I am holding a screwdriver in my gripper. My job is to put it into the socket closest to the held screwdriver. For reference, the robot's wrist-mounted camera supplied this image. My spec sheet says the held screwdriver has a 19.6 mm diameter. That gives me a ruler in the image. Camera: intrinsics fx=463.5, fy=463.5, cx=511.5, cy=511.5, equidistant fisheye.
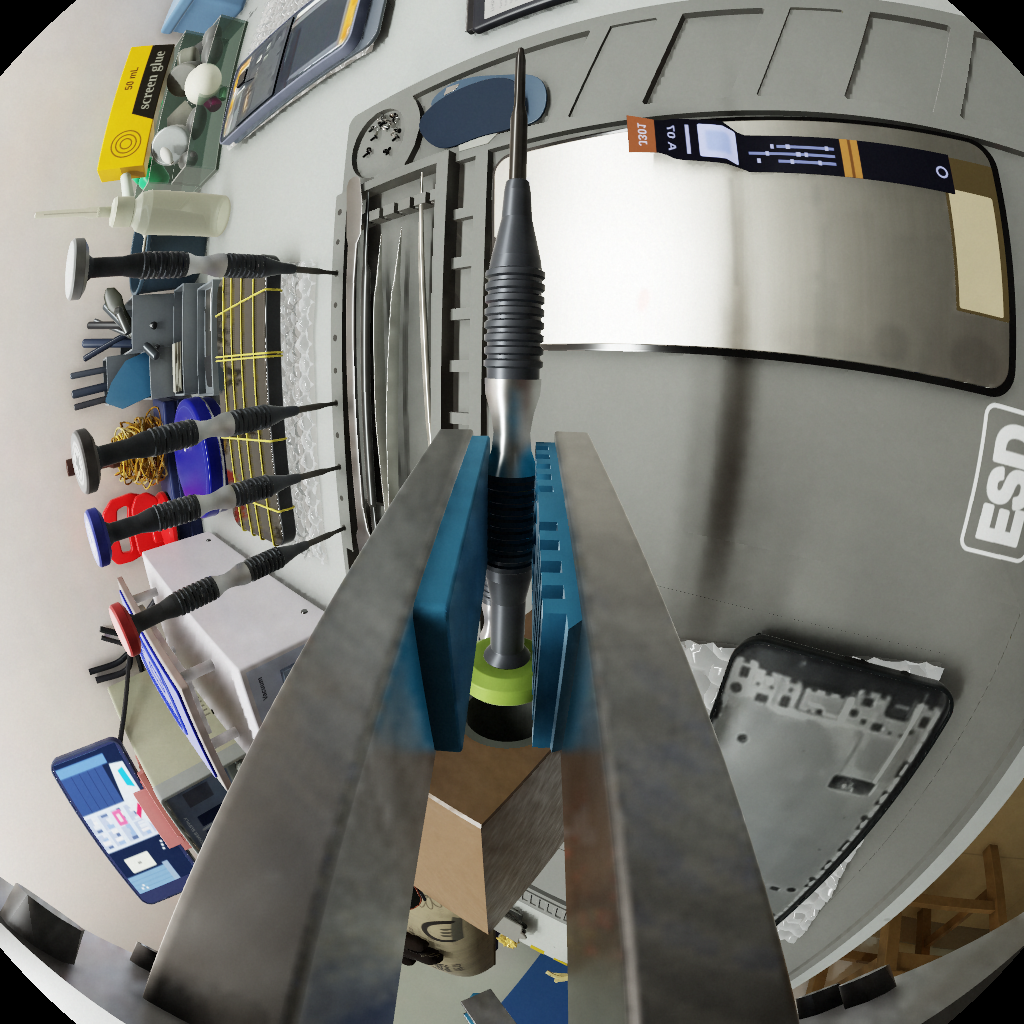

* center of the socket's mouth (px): [506, 712]
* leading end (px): [506, 677]
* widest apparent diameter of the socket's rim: 85 px
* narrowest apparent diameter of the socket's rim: 55 px
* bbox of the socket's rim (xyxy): [464, 686, 549, 741]
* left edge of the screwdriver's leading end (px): [459, 676]
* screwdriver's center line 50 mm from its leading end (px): [511, 431]
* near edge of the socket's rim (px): [506, 741]
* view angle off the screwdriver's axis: 51.2°
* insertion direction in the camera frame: [-0.01, 0.95, 0.30]
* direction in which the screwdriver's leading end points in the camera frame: [-0.02, 0.95, 0.31]
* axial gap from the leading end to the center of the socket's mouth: 17.8 mm
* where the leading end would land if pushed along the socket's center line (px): [506, 737]
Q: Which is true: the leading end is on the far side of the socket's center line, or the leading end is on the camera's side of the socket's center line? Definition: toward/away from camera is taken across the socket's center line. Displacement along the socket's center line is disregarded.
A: camera's side
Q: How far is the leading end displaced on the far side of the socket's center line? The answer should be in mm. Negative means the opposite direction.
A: -8.7
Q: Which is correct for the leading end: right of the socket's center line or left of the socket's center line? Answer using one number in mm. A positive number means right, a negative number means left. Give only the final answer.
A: -0.1
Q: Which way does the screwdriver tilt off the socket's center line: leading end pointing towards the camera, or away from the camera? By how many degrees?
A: away, 1.0°
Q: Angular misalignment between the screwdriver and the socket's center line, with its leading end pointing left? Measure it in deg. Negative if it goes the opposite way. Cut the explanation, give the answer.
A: 0.6
